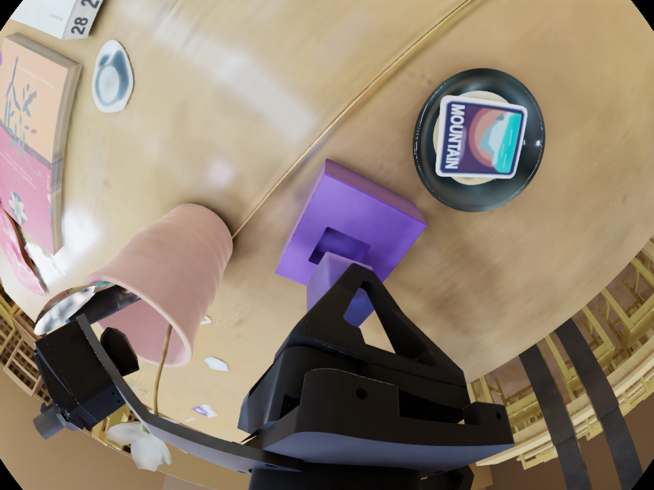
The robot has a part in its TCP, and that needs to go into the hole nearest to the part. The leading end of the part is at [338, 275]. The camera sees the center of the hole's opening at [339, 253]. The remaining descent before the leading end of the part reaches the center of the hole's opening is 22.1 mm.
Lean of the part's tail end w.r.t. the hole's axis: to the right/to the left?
right
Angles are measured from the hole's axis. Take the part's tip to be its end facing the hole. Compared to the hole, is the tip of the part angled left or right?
Left.
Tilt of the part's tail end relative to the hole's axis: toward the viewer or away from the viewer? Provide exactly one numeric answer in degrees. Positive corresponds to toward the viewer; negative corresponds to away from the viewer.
-4.4
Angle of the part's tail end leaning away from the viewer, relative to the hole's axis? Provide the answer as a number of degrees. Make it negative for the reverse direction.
4.4
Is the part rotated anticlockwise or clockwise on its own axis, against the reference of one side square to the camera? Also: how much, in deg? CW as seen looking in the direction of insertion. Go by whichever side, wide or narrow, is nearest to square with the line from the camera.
clockwise, 33.7°
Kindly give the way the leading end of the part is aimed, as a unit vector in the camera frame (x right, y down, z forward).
[-0.07, -0.61, 0.79]
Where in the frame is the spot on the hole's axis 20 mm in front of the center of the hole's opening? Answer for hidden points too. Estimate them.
[339, 273]
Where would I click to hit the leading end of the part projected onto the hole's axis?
[339, 275]
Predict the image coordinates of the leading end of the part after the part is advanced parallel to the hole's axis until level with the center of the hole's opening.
[338, 253]
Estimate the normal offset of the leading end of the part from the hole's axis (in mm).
0.4 mm
